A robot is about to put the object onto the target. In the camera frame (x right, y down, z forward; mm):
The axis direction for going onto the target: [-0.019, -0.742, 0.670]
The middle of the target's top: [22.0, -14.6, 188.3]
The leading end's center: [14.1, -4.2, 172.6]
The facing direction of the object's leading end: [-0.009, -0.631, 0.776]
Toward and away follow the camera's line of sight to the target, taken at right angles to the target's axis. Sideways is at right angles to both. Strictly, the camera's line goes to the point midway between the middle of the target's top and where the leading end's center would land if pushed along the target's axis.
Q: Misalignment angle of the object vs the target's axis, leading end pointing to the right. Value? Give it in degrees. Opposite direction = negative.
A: -0.8

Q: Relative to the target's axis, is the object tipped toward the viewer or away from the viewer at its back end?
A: Toward

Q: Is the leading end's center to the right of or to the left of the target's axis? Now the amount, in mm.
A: 7 mm left

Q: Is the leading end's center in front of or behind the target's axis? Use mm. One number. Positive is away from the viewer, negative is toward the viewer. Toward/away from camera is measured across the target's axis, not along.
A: -6
